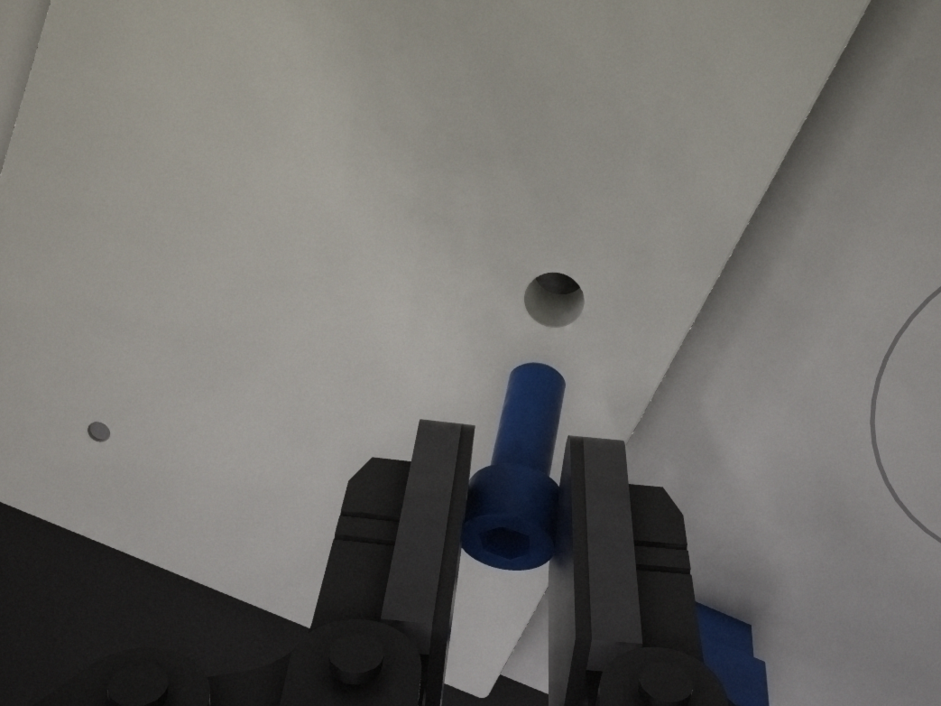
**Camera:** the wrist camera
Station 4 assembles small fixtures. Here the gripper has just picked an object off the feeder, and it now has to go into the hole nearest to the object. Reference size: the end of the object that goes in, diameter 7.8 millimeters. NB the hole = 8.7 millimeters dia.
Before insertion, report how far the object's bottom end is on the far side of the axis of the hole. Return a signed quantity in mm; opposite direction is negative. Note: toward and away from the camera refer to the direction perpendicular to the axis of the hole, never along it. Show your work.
Leading end at [537, 379], hole at [554, 300]
Gap along the axis ≈ 22.8 mm
Pushed straight in, it lands at [552, 310]
Its miss has a component of 10.2 px away from the camera
Scale that way ≈ 6.01 px/mm
Offset = 10.2 / 6.01 = 1.7 mm
=> +1.7
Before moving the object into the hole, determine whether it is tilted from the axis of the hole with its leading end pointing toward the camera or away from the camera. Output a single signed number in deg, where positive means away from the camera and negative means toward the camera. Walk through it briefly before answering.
If it were straight, the object would be seen about 28° from end-on
It's seen about 50° from end-on
Its back end leans 50 - 28 = 22° away from the camera, so its leading end points toward the camera
=> -22
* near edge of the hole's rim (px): [559, 274]
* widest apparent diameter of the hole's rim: 58 px
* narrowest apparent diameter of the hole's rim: 53 px
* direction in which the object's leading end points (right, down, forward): [0.13, -0.72, 0.69]
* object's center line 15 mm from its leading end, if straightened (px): [526, 433]
